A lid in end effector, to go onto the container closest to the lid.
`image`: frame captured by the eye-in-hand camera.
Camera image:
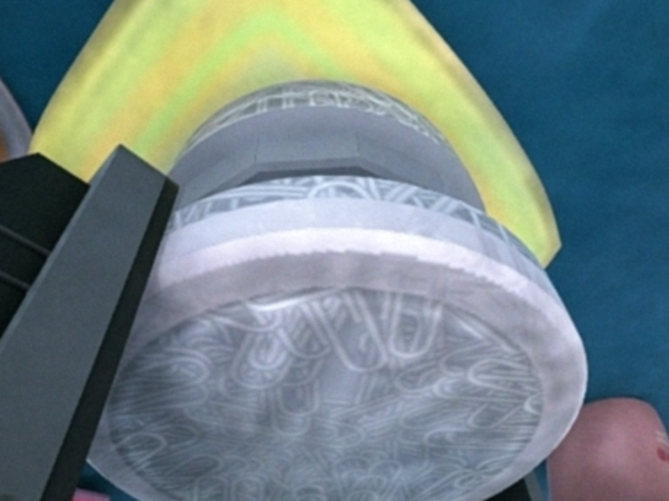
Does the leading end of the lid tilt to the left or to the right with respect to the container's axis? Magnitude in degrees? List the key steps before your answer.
Leading end at [328, 376]
10 mm back along its center line: [331, 441]
If it were straight, that would be at [330, 442]
The difference has a component of 0.9 px to the right
At about 8.13 px/mm, that's 0.9 / 8.13 = 0.1 mm
Its rear end leans asin(0.1 / 10) = 1° that way, so its leading end points to the left
Answer: Left, 1°
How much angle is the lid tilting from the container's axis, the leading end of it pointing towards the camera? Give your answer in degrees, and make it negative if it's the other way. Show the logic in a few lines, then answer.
If it were straight, the lid would be seen about 53° from end-on
It's seen about 52° from end-on
Its rear end leans 53 - 52 = 1° nearer to the camera, so its leading end points further from the camera
Answer: -1
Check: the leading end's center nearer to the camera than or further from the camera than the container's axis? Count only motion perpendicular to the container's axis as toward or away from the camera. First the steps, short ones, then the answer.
Leading end at [328, 376], container at [322, 299]
Gap along the axis ≈ 20.9 mm
Pushed straight on, it lands at [326, 275]
Its miss has a component of 24.5 px nearer to the camera
Scale that way ≈ 4.25 px/mm
Offset = 24.5 / 4.25 = 5.8 mm
Answer: Nearer
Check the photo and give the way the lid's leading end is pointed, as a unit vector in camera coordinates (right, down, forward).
[-0.06, -0.68, 0.73]
